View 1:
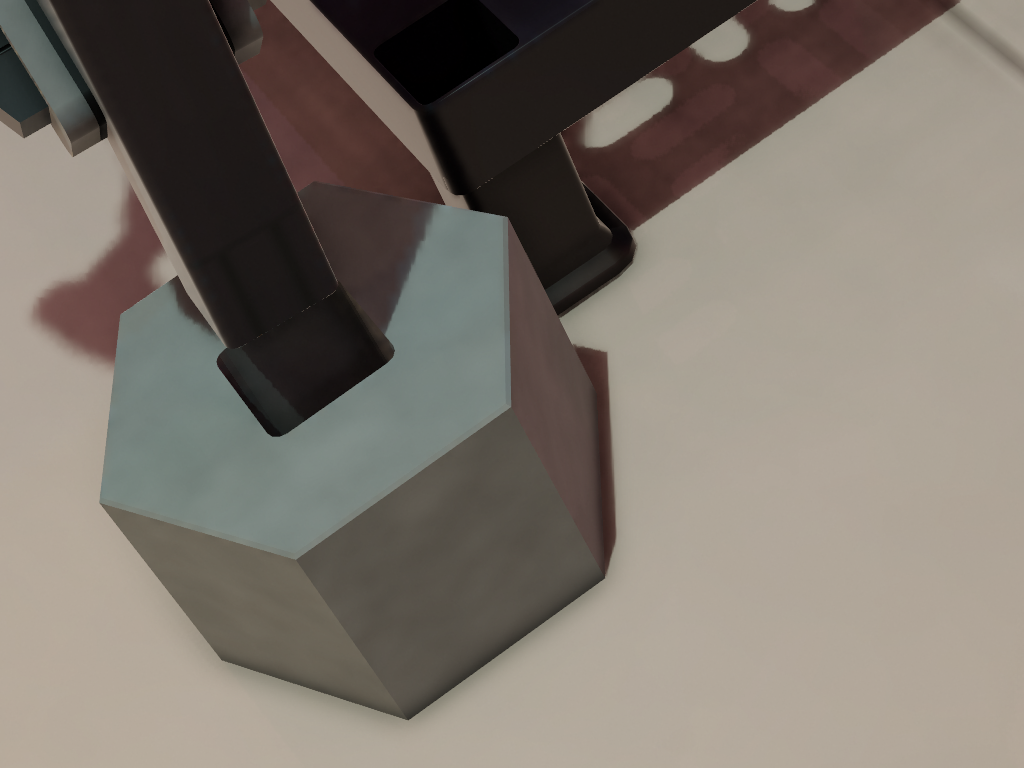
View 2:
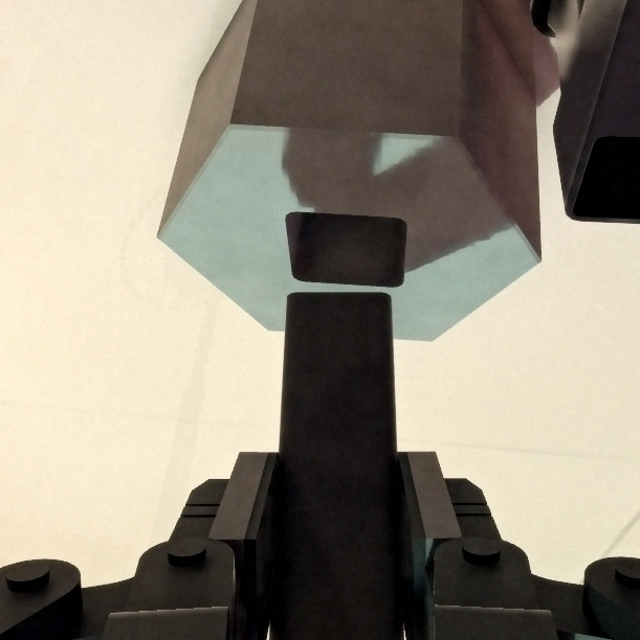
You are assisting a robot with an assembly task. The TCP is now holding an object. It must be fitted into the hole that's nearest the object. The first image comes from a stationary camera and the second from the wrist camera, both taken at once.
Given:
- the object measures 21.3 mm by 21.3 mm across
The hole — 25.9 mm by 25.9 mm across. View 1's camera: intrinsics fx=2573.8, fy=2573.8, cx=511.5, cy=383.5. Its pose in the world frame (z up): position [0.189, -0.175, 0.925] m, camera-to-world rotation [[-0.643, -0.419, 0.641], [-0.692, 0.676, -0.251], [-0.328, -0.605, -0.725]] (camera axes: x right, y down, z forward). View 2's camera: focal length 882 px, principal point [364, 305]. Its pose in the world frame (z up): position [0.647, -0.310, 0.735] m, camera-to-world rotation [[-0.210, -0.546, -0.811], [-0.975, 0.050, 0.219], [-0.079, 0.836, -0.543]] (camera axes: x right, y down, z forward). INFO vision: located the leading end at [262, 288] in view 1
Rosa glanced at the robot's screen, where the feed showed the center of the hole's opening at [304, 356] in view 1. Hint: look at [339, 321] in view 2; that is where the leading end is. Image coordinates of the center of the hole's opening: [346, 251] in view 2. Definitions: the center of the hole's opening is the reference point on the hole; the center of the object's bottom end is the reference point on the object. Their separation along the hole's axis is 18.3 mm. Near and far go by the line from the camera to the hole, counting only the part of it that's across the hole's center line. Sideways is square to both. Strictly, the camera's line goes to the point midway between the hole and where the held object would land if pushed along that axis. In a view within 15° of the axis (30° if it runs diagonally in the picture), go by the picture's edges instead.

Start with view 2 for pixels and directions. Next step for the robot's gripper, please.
Swing the object's tail end 5° left and 4° to the far side, pivoting on its leading end. Then push it straight in.
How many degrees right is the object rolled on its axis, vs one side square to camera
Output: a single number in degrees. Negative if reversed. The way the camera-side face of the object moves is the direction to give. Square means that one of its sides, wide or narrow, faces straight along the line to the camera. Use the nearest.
-1
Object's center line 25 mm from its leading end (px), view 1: [208, 177]
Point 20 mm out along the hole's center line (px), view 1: [257, 282]
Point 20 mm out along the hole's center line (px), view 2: [338, 328]
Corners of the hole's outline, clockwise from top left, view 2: [284, 210], [407, 218], [403, 288], [292, 281]
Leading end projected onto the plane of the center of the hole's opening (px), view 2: [347, 251]
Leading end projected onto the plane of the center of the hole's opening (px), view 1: [304, 356]
